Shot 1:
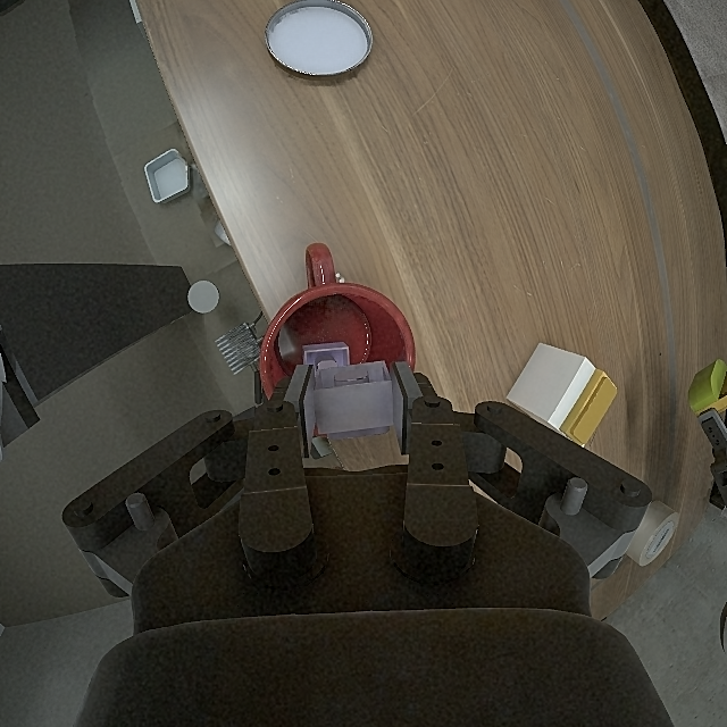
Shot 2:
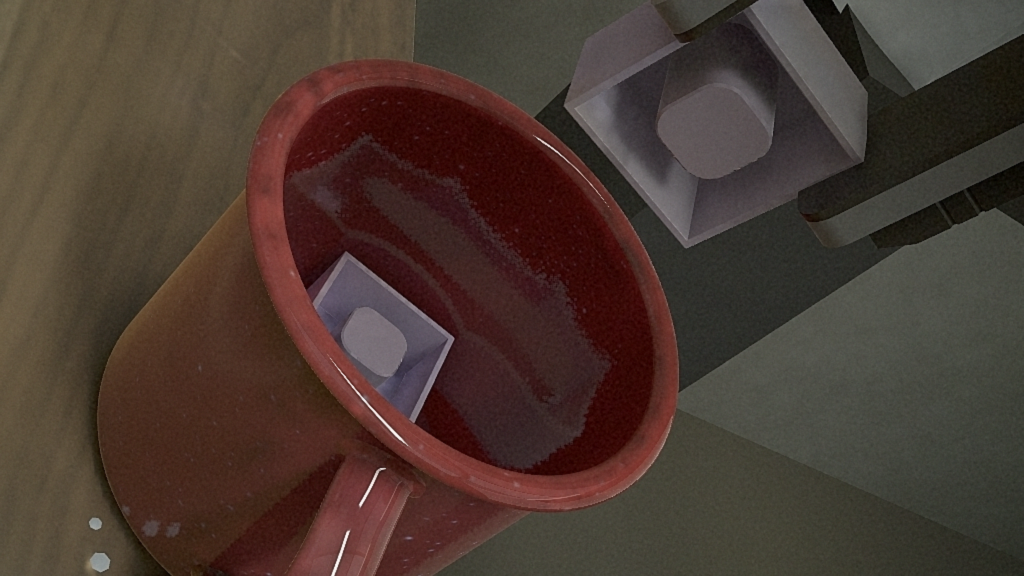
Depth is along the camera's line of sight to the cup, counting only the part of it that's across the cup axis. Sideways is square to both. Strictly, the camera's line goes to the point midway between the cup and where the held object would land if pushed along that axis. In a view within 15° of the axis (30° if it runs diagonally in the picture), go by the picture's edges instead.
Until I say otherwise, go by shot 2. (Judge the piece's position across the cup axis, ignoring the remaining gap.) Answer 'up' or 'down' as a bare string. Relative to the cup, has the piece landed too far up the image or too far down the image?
down
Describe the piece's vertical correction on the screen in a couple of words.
Move it up
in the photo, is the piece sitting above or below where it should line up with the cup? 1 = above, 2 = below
2
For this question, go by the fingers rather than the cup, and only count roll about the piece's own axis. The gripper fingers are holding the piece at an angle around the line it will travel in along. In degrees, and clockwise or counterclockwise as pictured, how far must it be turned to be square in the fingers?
6 degrees, clockwise
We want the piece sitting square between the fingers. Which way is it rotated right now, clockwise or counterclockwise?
Right now it's rotated counterclockwise, by 6°.
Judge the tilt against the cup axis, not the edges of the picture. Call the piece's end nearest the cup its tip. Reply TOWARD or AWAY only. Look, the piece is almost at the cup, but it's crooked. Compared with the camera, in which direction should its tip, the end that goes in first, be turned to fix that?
AWAY
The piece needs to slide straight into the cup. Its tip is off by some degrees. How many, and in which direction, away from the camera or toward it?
3 degrees, toward the camera.
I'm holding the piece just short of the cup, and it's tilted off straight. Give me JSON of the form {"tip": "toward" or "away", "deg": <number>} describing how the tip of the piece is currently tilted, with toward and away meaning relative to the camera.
{"tip": "toward", "deg": 3}
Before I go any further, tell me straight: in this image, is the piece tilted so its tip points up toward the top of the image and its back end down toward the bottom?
Yes
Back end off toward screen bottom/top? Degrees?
Toward screen bottom, 11°
